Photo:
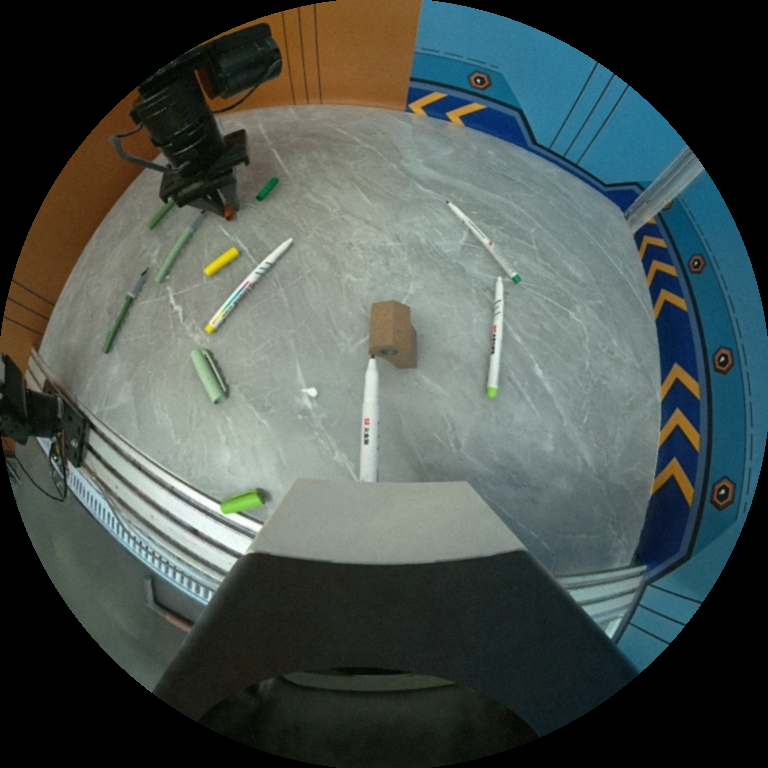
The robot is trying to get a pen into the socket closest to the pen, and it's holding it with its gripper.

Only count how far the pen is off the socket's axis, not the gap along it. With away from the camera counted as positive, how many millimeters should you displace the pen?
13.1 mm
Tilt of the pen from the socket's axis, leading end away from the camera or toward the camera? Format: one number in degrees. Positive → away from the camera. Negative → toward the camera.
11
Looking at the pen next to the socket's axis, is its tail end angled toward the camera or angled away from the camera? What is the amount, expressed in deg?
11° toward
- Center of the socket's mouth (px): (388, 352)
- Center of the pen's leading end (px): (372, 354)
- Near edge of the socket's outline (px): (389, 349)
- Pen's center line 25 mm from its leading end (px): (371, 391)
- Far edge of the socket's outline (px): (388, 354)
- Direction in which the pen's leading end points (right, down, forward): [0.02, -0.92, 0.38]
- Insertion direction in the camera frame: [0.02, -0.98, 0.20]
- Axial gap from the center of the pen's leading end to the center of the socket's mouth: 6.3 mm
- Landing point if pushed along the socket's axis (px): (373, 345)
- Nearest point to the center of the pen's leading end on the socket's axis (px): (388, 361)
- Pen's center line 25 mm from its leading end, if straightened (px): (371, 393)
